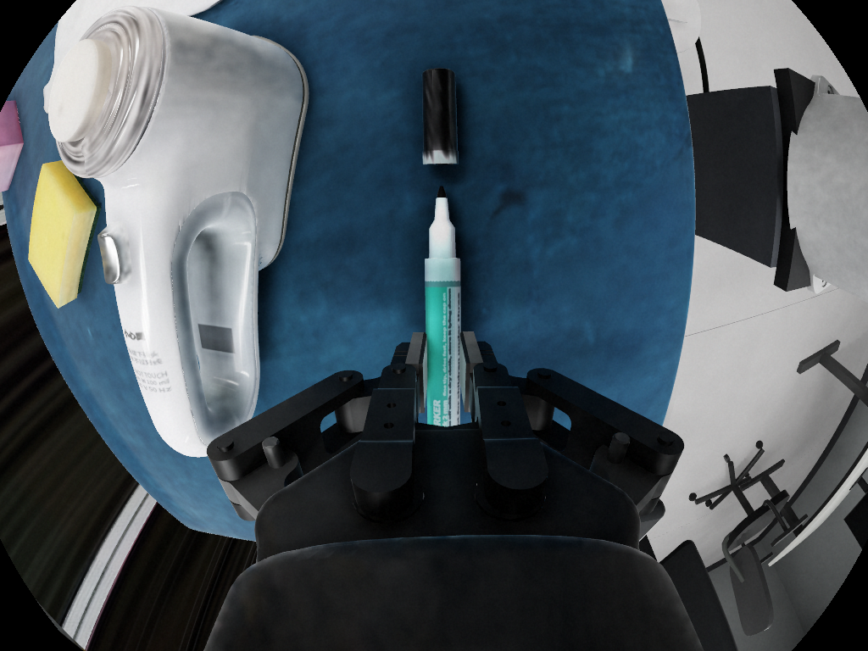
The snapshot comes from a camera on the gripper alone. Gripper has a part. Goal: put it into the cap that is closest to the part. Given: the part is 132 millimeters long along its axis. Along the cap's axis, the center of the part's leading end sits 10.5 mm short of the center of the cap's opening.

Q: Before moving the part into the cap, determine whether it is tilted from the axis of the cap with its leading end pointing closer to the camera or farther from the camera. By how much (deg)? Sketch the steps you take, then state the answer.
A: If it were straight, the part would be seen about 93° from end-on
It's seen about 74° from end-on
Its back end leans 93 - 74 = 19° closer to the camera, so its leading end points farther from the camera
Final answer: Farther, 19 degrees

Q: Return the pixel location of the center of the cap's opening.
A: (440, 164)

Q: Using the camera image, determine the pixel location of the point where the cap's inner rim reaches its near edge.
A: (440, 163)

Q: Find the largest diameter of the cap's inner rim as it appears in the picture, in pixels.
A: 28 px

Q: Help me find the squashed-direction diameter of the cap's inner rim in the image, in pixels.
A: 1 px

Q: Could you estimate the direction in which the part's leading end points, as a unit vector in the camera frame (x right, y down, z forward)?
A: [-0.01, -0.99, -0.15]

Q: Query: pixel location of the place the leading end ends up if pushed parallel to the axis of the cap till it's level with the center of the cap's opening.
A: (441, 164)
